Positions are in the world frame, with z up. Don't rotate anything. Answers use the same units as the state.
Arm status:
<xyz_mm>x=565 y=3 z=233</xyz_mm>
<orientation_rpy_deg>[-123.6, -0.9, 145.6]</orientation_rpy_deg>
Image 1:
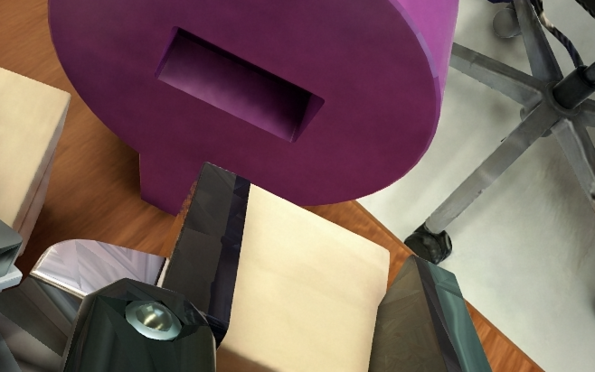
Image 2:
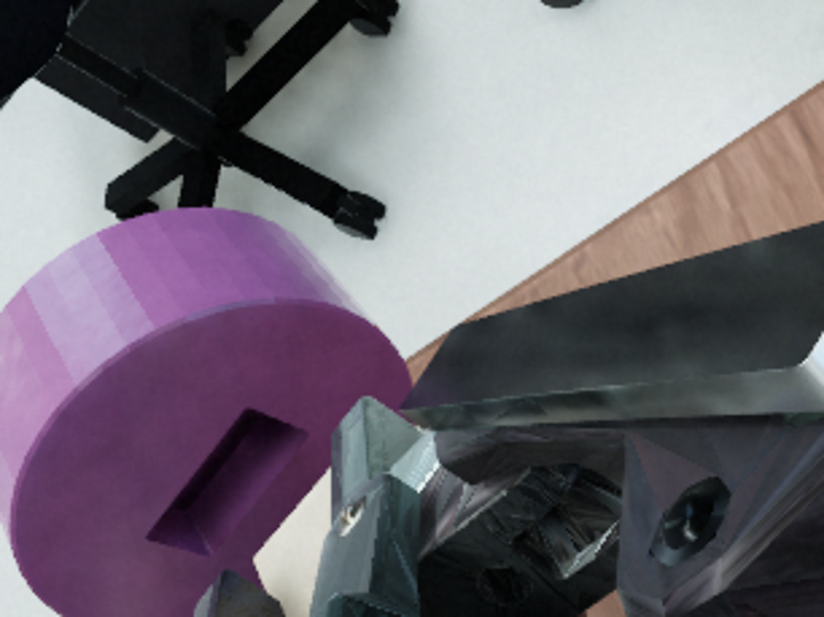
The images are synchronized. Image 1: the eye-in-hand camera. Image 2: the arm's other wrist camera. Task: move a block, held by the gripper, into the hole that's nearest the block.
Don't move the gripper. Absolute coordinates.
x=565 y=3 z=233

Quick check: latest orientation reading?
[-123.6, -0.9, 145.6]
